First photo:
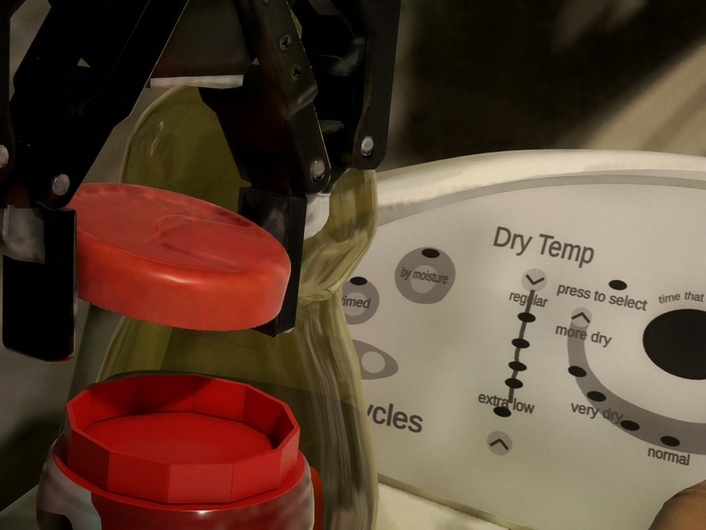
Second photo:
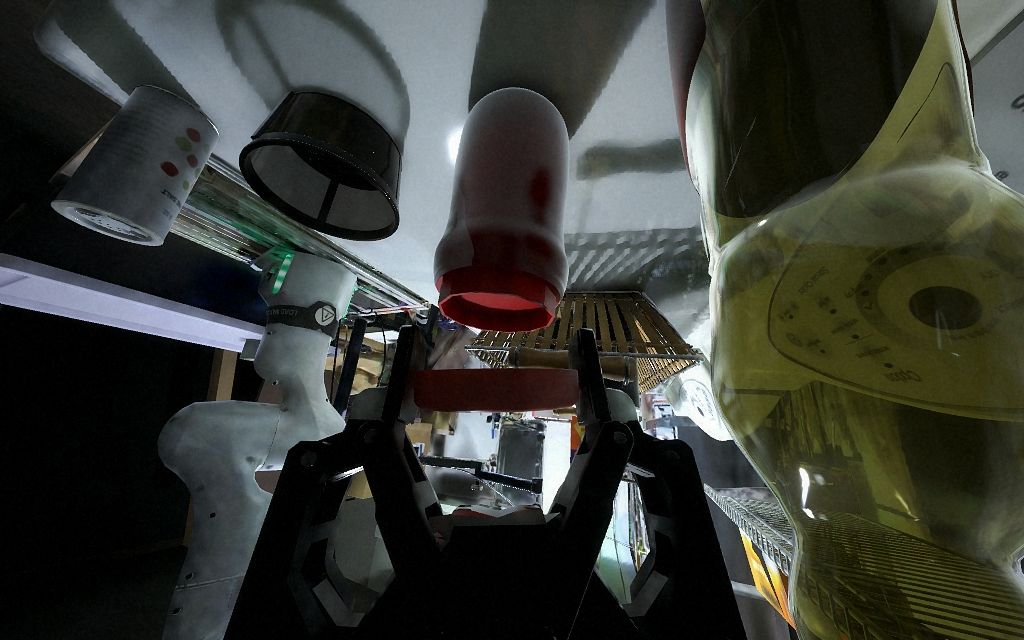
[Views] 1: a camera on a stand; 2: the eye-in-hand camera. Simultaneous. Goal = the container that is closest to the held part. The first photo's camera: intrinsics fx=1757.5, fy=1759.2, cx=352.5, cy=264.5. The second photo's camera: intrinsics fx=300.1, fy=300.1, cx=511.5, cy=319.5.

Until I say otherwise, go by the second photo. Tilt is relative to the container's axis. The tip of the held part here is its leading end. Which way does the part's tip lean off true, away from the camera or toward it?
Toward
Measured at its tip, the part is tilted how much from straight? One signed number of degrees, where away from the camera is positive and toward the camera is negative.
-8°
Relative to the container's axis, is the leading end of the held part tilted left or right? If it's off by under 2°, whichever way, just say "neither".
Left
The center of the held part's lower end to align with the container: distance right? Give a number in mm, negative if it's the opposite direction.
-3.1
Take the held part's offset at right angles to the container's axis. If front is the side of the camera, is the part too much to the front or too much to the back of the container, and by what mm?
Too much to the front, 18.3 mm.
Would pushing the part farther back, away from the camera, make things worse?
No
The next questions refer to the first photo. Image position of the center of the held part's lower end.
[156, 276]
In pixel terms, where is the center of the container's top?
[183, 415]
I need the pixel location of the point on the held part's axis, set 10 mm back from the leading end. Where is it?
[165, 240]
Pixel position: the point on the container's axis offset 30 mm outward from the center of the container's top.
[191, 302]
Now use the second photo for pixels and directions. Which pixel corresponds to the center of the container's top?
[496, 315]
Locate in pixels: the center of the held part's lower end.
[497, 371]
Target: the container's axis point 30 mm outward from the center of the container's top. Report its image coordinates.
[489, 375]
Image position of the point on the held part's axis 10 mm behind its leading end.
[497, 395]
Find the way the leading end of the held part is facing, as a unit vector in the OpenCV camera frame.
[-0.01, -0.98, 0.19]
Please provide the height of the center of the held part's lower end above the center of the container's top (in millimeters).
30.6 mm
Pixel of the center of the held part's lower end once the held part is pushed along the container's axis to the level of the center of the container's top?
[504, 302]
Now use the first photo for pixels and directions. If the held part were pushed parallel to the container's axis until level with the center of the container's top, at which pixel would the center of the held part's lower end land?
[148, 388]
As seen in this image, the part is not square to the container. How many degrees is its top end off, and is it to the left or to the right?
10 degrees, to the right
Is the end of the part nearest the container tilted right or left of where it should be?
left
